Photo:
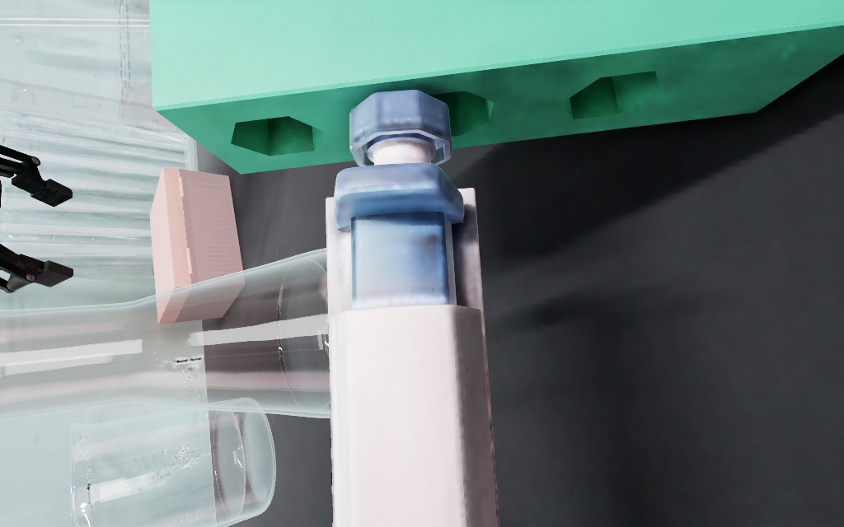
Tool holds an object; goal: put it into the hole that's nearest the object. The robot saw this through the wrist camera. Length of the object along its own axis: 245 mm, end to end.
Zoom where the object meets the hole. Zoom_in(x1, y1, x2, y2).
zoom_in(190, 47, 670, 527)
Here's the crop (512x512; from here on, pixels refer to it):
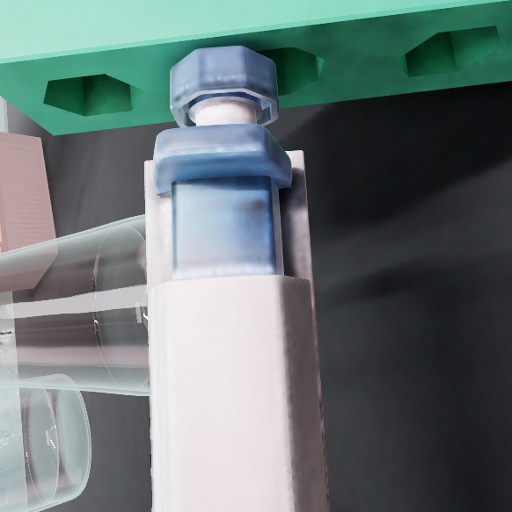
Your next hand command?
Tilt the object's rear end 3 degrees right and 4 degrees to the far side, pivoting on its leading end. Move the object 7.8 mm right and 5.9 mm to the far side. Then push it straight in.
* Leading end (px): [224, 74]
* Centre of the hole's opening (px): [269, 75]
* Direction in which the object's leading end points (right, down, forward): [-0.05, -0.98, 0.21]
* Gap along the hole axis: 1.4 mm
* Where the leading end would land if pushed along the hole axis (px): [223, 65]
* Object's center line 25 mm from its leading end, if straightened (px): [239, 218]
